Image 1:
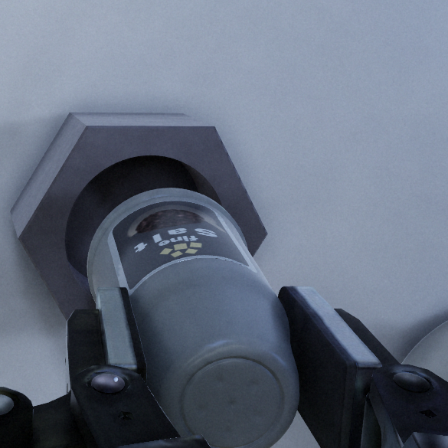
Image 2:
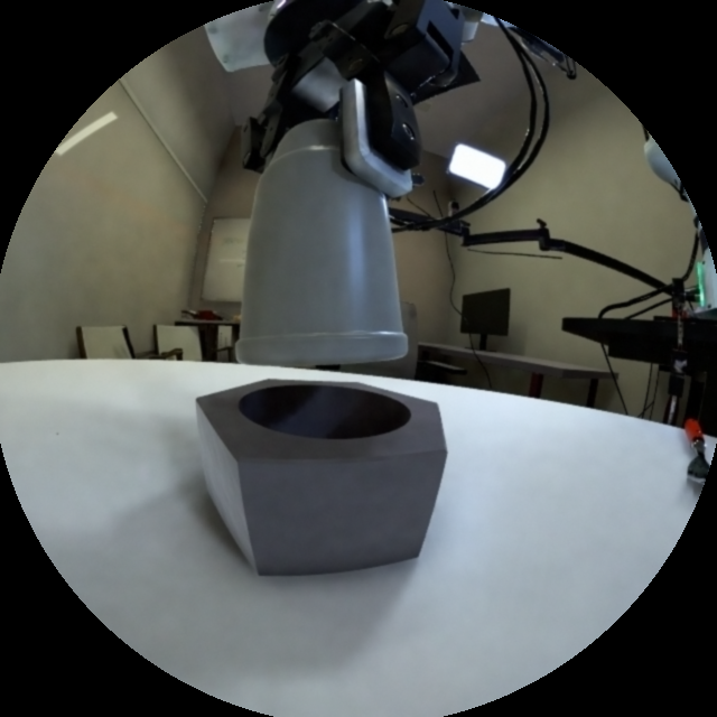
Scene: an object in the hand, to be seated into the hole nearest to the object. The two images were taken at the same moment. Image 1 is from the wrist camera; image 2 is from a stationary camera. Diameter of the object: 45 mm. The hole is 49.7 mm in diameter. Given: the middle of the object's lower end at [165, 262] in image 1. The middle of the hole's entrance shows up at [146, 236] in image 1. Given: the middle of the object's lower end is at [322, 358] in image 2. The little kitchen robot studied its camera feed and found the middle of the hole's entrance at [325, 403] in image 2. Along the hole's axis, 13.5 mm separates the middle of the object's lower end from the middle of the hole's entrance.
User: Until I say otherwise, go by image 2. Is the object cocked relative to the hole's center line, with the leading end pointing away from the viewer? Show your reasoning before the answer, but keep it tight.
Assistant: Leading end at [322, 358]
50 mm back along its center line: [320, 191]
If it were straight, that would be at [339, 187]
The difference has a component of 4.3 px away from the viewer
At about 1.66 px/mm, that's 4.3 / 1.66 = 2.6 mm
Its tail end leans asin(2.6 / 50) = 3° that way, so its leading end points toward the viewer
So: No
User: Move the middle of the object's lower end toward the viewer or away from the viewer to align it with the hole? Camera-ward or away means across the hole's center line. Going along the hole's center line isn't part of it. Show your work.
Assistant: Image 2: leading end at [322, 358], hole at [325, 403]
Image 1: leading end at [165, 262], hole at [146, 236]
Let g be the gap along the axis, d the offset away from image 2's camera, and s the offset to the right in image 2
s ≈ -1.5 mm
In image 2 it looks 11.9 mm out along the axis: 0.96 g + 0.28 d = 11.9
In image 1 it looks 9.0 mm out along the axis: 0.38 g - 0.91 d - 0.15 s = 9.0
Solving: g = 13.6 mm, d = -4.0 mm
So: Away
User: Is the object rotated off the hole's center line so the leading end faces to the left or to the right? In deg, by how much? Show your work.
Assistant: Leading end at [322, 358]
50 mm back along its center line: [320, 191]
If it were straight, that would be at [339, 187]
The difference has a component of 18.8 px to the left
At about 3.38 px/mm, that's 18.8 / 3.38 = 5.6 mm
Its tail end leans asin(5.6 / 50) = 6° that way, so its leading end points to the right
So: Right, 6°
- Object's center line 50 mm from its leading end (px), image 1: [205, 349]
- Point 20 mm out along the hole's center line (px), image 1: [165, 257]
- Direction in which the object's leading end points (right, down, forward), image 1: [-0.04, -0.23, 0.97]
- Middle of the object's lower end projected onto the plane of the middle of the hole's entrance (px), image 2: [319, 407]
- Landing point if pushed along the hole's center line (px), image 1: [153, 248]
